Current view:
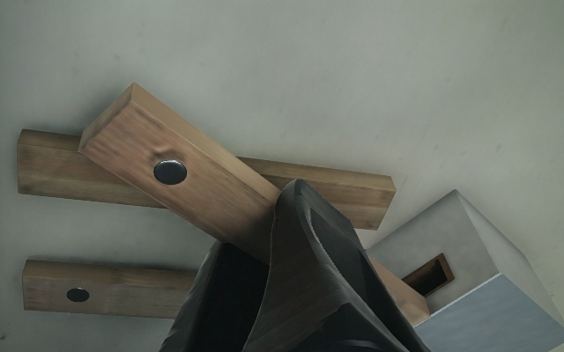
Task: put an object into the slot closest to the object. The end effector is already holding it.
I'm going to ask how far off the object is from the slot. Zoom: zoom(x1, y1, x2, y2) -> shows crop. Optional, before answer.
zoom(330, 202, 480, 352)
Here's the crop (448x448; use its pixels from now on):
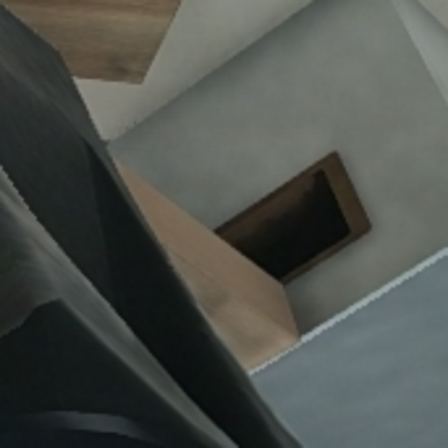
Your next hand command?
Turn the object 3° anticlockwise, as seen from its tail end. Shift the object 11.0 mm toward the top of the picture and 4.0 mm away from the viewer. Then slide it straight in.
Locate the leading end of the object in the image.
(220, 354)
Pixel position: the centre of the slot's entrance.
(259, 250)
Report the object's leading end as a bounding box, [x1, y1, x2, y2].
[143, 283, 303, 424]
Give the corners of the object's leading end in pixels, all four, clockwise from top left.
(143, 364), (283, 283), (303, 343), (158, 424)
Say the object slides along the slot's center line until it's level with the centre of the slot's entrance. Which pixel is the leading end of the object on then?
(224, 356)
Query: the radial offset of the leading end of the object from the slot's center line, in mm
11.7 mm
